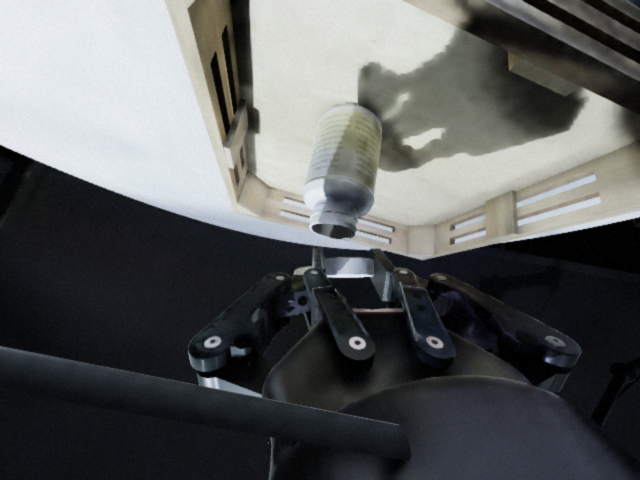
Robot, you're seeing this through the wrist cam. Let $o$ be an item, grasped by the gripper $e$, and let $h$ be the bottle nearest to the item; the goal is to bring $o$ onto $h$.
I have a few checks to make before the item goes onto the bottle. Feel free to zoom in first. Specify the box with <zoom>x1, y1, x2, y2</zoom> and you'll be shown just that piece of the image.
<zoom>270, 180, 410, 320</zoom>
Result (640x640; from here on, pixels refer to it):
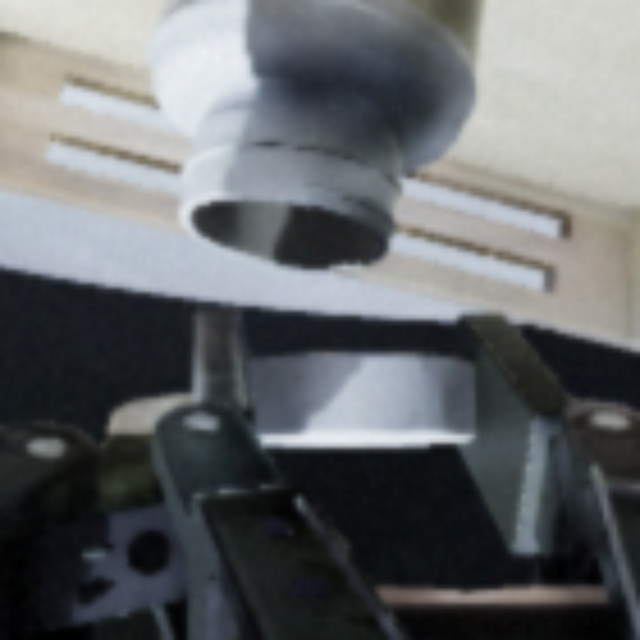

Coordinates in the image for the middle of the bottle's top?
[282, 235]

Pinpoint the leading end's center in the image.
[349, 368]

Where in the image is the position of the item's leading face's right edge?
[474, 368]

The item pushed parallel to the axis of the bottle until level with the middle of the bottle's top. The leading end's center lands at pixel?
[366, 254]

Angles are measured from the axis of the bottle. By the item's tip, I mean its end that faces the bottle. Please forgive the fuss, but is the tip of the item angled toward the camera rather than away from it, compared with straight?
Yes

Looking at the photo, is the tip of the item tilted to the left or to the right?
To the left.

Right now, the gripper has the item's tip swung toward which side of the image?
Left

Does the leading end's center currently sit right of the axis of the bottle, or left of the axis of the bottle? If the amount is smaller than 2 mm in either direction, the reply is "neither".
Right

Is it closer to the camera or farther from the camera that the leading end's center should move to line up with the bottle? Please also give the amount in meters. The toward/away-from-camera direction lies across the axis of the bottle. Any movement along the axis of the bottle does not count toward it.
Can't tell exactly from this view: somewhere between 0.0100 m closer and 0.0000 m. I'd look again from closer, or from another side.
